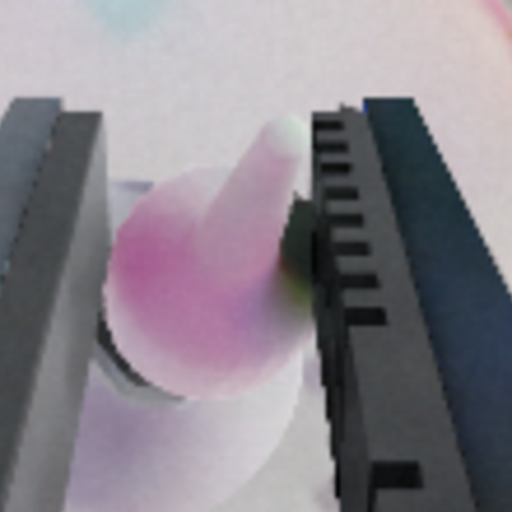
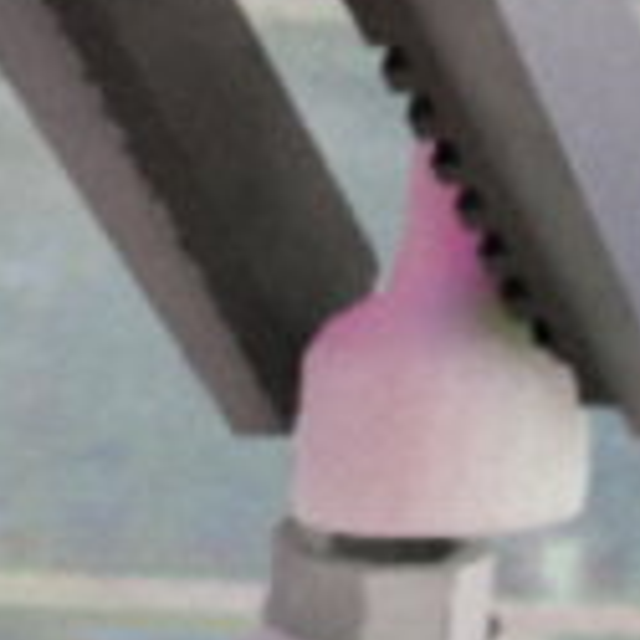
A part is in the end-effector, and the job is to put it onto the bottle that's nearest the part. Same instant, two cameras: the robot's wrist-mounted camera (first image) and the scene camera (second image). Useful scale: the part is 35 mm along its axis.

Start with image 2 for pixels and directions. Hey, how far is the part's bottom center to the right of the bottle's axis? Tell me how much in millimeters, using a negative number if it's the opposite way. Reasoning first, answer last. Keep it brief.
Bottom at (436, 522), bottle at (383, 538)
Gap along the axis ≈ 1.3 mm
Pushed straight on, it lands at (434, 542)
Its miss has a component of 50.6 px right
Scale that way ≈ 17.45 px/mm
Offset = 50.6 / 17.45 = 2.9 mm
So: 2.9

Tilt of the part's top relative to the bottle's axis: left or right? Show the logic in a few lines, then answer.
Bottom at (436, 522)
10 mm back along its center line: (443, 351)
If it were straight, that would be at (450, 355)
The difference has a component of 7.6 px left
At about 17.58 px/mm, that's 7.6 / 17.58 = 0.4 mm
Its top leans asin(0.4 / 10) = 2° that way, so its bottom points right
So: Left

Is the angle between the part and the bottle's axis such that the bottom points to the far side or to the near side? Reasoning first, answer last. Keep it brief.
If it were straight, the part would be seen about 72° from end-on
It's seen about 77° from end-on
Its top leans 77 - 72 = 5° to the far side, so its bottom points to the near side
So: Near side
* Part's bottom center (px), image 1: (206, 300)
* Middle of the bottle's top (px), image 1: (170, 316)
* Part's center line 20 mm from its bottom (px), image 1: (240, 220)
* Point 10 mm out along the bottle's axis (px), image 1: (191, 289)
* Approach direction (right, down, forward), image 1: [-0.21, 0.16, 0.96]
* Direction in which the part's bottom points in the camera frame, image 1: [-0.14, 0.22, 0.96]
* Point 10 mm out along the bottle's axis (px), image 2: (398, 372)
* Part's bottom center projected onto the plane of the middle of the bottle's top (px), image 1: (203, 303)
